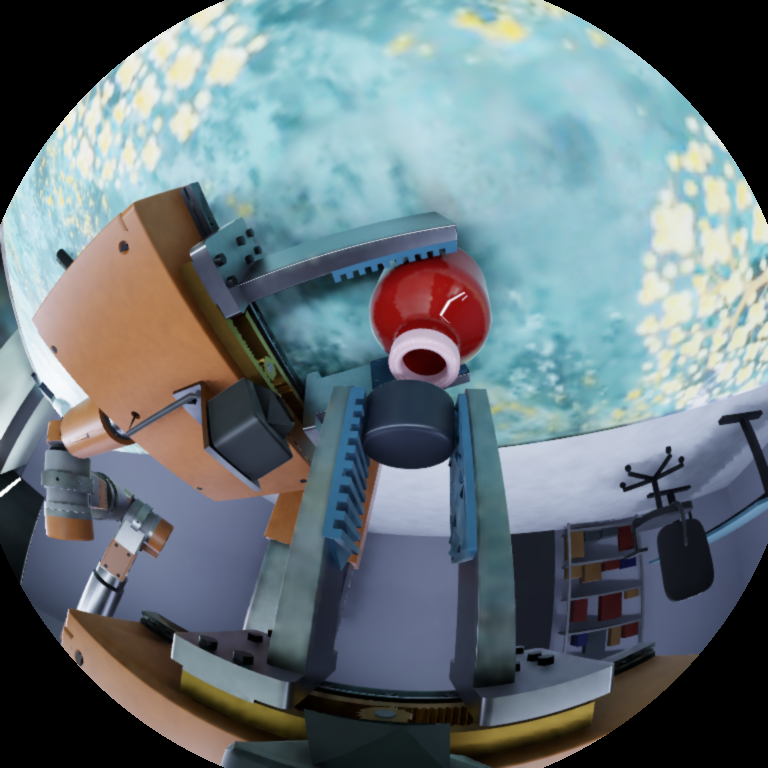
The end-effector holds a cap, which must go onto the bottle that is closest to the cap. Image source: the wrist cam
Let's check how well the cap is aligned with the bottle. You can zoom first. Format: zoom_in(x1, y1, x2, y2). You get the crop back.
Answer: zoom_in(320, 330, 500, 510)
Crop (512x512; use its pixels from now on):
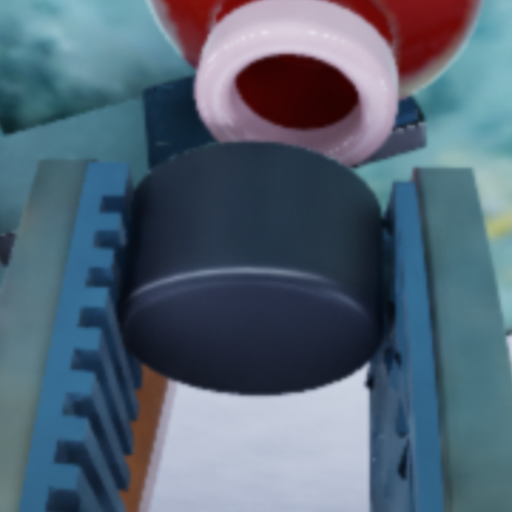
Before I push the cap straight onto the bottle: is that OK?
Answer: No. Tilt the cap's tail end 6° left, pivoting on its leading end. Shift the cap 2.0 mm right and 5.7 mm to the near side. Then slide it straight on.
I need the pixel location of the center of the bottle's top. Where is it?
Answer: (293, 110)
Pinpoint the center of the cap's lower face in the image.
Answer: (255, 223)
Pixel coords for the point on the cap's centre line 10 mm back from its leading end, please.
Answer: (250, 308)
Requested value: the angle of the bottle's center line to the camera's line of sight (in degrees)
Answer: 45°
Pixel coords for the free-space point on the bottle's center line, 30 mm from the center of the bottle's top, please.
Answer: (253, 363)
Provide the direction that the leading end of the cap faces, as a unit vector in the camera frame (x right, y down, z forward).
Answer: [0.09, -0.76, 0.65]
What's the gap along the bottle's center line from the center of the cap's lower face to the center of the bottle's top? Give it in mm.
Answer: 11.2 mm
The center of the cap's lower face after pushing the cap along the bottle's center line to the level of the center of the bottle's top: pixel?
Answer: (268, 143)
